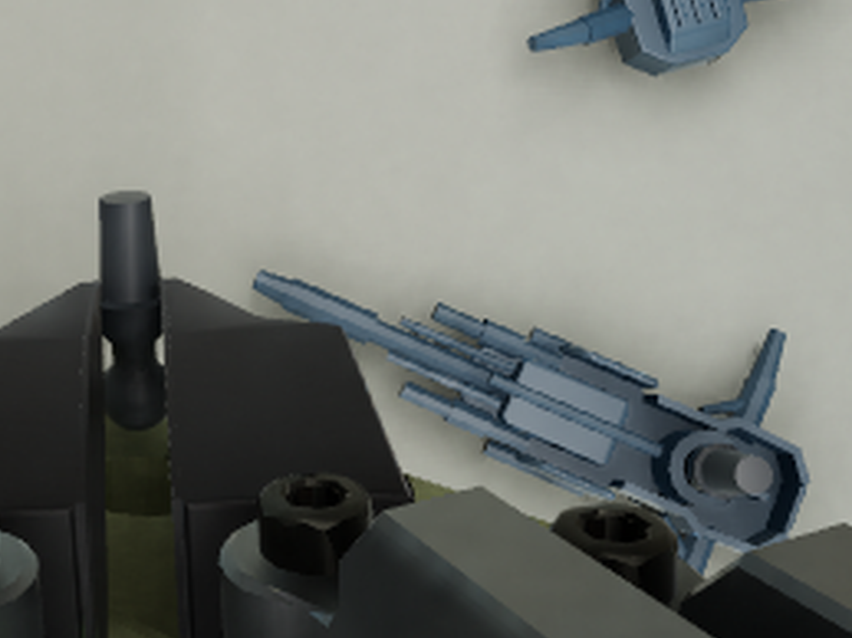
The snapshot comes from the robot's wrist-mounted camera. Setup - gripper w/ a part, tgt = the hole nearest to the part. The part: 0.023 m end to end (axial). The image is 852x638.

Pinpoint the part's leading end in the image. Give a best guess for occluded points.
(138, 428)
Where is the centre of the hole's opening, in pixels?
(147, 485)
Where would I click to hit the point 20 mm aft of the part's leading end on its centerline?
(127, 228)
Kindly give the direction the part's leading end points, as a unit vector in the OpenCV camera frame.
[0.06, 0.96, 0.27]
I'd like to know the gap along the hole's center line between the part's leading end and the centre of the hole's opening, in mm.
1.6 mm
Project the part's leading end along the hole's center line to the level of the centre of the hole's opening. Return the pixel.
(138, 443)
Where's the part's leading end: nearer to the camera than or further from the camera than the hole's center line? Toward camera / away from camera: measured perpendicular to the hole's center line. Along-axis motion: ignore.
further
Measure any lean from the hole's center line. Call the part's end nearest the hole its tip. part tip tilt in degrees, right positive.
3
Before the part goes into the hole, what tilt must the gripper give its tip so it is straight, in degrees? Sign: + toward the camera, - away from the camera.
+3°
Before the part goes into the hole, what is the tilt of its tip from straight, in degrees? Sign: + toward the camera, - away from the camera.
-3°
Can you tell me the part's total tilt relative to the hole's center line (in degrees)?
5°
